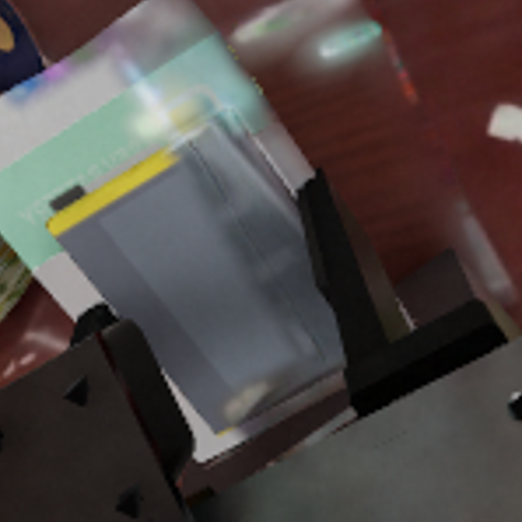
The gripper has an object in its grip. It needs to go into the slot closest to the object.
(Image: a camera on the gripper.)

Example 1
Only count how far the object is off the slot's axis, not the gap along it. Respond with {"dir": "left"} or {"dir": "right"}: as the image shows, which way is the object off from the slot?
{"dir": "right"}
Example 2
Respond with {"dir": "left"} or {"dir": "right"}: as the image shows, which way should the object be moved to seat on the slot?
{"dir": "left"}
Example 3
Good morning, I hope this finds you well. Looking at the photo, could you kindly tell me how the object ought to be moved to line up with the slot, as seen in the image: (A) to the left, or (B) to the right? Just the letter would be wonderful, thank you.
A
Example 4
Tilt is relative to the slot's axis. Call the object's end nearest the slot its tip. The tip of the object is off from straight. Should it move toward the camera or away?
toward
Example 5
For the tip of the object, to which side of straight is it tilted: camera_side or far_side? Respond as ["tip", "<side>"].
["tip", "far_side"]
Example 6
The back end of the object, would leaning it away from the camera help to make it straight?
Yes
